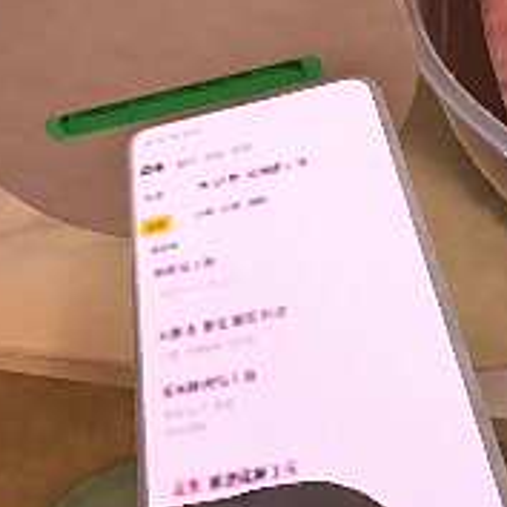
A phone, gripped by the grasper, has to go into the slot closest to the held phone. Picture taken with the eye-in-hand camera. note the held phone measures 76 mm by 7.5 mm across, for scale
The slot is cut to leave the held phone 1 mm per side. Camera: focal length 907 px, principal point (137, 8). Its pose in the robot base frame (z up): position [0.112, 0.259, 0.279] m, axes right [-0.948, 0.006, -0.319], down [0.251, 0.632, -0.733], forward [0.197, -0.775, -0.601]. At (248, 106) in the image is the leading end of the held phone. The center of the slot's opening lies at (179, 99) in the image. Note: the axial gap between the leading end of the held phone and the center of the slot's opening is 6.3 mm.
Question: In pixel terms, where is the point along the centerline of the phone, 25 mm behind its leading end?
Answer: (259, 172)

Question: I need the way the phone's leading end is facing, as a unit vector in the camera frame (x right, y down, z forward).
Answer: [-0.04, -0.65, 0.76]

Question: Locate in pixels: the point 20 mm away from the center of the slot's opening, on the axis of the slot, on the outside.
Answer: (182, 148)

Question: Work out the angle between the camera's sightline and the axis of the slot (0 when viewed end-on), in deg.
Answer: 45

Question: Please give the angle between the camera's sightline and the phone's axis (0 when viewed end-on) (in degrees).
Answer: 48

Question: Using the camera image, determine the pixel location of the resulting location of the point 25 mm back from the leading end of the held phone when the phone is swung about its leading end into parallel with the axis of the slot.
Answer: (257, 170)

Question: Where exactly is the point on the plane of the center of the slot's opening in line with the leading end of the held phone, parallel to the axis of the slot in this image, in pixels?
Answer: (246, 91)

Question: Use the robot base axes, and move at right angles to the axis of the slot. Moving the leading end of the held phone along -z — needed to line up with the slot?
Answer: no

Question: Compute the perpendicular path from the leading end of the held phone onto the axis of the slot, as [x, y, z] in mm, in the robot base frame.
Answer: [20.1, 0.0, 3.3]

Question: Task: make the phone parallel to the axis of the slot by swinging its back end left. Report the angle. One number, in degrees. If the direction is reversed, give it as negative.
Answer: +1

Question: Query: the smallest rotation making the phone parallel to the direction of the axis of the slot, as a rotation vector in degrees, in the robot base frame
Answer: [2, 0, -1]

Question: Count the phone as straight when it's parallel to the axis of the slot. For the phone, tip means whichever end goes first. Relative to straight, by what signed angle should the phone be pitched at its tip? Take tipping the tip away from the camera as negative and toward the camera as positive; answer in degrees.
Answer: -2°

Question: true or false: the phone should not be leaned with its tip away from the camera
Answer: false

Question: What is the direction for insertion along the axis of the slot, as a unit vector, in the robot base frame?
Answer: [0.00, -1.00, 0.00]

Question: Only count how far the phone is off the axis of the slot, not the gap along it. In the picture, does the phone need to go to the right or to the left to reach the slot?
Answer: It needs to go to the left.

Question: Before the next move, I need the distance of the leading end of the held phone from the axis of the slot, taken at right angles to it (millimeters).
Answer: 20.3

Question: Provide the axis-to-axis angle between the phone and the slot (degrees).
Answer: 2
